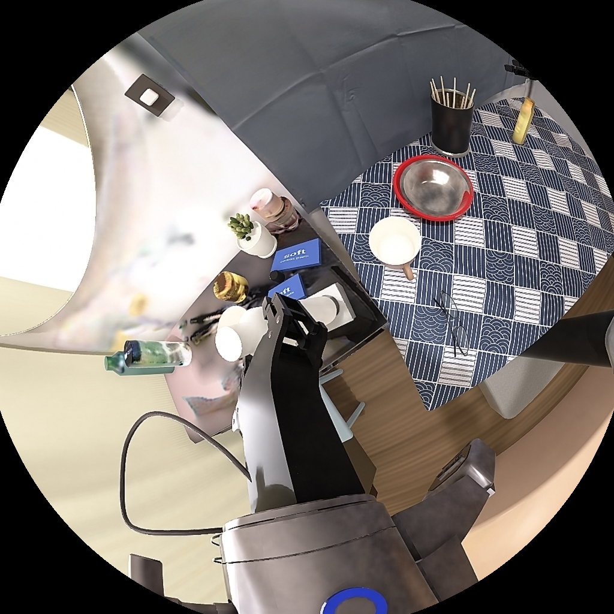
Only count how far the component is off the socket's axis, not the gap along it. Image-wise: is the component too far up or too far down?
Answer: Too far up
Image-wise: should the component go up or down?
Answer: Down
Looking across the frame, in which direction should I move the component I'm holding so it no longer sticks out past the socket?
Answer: To the left.
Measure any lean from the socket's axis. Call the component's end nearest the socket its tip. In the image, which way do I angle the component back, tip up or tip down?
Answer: Tip up
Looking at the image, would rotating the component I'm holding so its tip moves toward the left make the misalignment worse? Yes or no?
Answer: No
